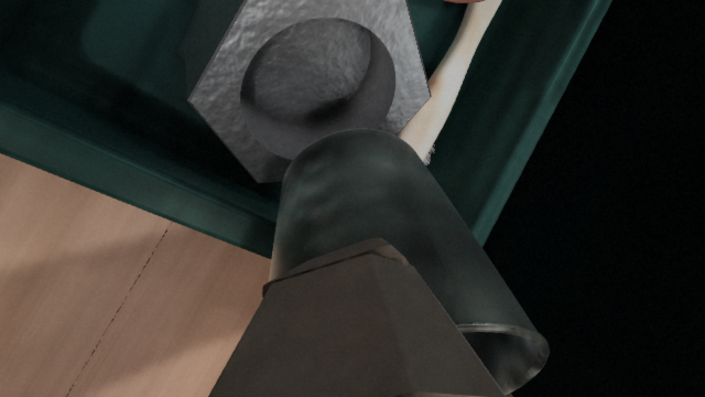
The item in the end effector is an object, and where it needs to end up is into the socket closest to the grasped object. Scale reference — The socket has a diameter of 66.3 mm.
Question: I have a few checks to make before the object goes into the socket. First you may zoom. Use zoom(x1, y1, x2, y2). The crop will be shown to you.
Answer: zoom(140, 0, 460, 320)
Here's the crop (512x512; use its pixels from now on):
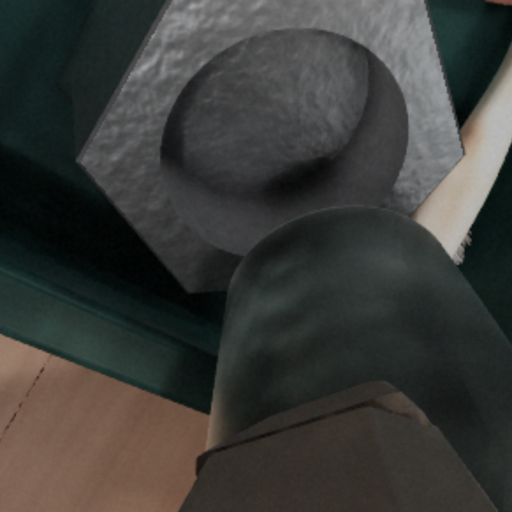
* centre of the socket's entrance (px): (290, 158)
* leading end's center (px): (338, 291)
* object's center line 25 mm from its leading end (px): (357, 371)
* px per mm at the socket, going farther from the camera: 3.3
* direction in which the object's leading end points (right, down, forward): [-0.17, -0.73, 0.66]
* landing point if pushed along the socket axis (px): (305, 213)
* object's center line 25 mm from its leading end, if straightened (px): (371, 367)
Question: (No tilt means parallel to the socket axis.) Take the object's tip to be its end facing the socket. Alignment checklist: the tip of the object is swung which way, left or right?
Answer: right
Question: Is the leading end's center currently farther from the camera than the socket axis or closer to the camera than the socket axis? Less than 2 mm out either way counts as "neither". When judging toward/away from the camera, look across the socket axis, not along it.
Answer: farther
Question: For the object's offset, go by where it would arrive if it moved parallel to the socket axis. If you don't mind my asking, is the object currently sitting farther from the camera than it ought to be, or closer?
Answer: farther
